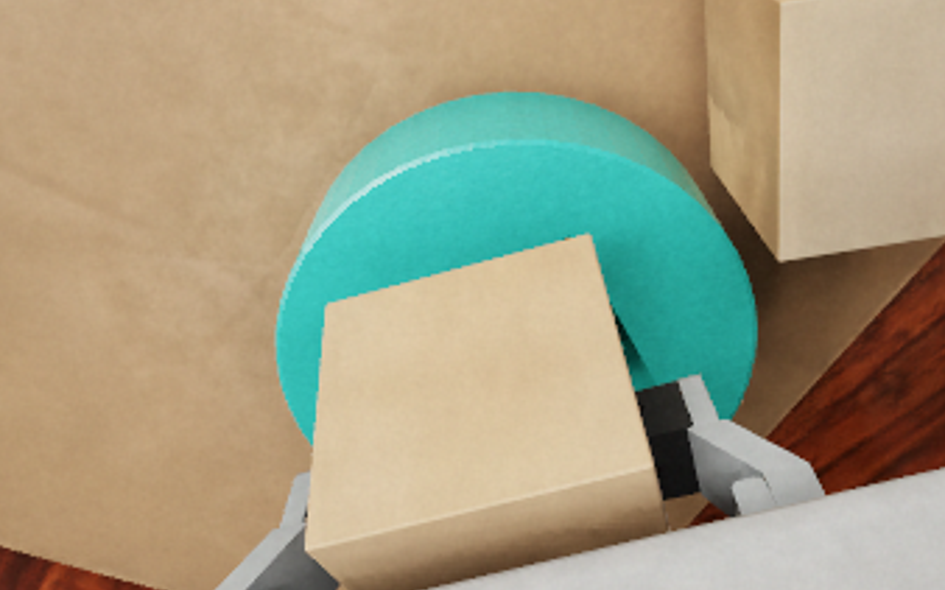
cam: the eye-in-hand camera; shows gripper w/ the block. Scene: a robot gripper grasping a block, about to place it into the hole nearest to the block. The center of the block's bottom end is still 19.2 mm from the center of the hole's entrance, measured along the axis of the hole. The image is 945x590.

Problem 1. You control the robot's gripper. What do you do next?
Swing the block's tail end 4 degrees to the left and 15 degrees toward the viewer, pivoting on its leading end. Roll it 13 degrees anticlockwise, as seen from its tail end. Shift the block 7.1 mm to the right and 20.6 mm away from the viewer. Then slide it straight in.

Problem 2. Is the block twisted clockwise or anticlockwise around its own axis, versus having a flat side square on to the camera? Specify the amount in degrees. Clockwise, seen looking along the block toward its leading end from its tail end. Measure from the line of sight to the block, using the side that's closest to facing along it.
11 degrees anticlockwise
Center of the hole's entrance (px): (520, 369)
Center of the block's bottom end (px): (492, 349)
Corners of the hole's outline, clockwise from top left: (365, 338), (571, 235), (664, 398), (479, 480)
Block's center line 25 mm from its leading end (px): (503, 434)
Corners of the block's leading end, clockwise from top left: (324, 303), (590, 231), (629, 387), (416, 441)
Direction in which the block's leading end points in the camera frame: [-0.13, -0.71, 0.69]
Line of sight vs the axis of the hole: 36 degrees
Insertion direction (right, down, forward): [-0.06, -0.52, 0.85]
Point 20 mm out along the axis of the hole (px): (524, 415)
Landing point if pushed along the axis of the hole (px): (491, 308)
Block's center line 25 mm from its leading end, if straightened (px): (493, 415)
